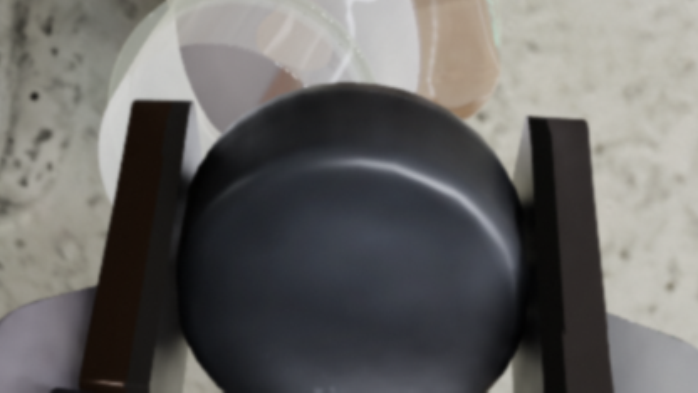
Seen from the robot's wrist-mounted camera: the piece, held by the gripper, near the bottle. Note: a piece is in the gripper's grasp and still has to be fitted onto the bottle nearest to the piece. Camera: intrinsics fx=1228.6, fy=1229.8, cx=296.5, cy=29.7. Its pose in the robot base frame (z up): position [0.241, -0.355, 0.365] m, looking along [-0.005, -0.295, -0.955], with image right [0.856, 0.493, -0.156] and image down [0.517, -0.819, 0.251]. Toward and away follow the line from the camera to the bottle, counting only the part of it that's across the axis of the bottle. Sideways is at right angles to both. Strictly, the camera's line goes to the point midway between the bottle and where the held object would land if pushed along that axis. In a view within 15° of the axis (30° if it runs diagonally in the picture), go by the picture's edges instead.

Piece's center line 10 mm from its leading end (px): [350, 278]
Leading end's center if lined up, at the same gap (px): [206, 179]
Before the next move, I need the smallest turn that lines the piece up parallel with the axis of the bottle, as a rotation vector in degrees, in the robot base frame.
[-5, -8, 0]
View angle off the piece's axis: 32°
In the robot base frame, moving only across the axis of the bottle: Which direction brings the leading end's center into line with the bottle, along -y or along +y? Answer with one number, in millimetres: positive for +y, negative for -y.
-4.2
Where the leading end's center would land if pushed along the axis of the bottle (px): [357, 212]
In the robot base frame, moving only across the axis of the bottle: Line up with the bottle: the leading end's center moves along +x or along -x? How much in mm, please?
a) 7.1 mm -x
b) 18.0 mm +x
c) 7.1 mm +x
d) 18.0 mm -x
d
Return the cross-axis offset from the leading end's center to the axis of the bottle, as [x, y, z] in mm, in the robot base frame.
[-18.0, -4.2, 0.0]
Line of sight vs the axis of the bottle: 24°
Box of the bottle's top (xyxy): [97, 46, 339, 275]
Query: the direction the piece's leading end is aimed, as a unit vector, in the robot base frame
[-0.15, 0.08, -0.99]
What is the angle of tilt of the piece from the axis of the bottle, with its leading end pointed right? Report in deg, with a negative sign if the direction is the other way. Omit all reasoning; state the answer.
-8
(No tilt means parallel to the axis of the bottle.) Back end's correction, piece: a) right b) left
b
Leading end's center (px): [352, 229]
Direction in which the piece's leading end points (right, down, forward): [0.07, -0.39, 0.92]
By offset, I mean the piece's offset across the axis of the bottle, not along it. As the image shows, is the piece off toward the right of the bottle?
Yes
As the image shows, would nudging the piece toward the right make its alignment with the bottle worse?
Yes
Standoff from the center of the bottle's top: 5.2 mm
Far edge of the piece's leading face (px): [291, 354]
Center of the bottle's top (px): [215, 163]
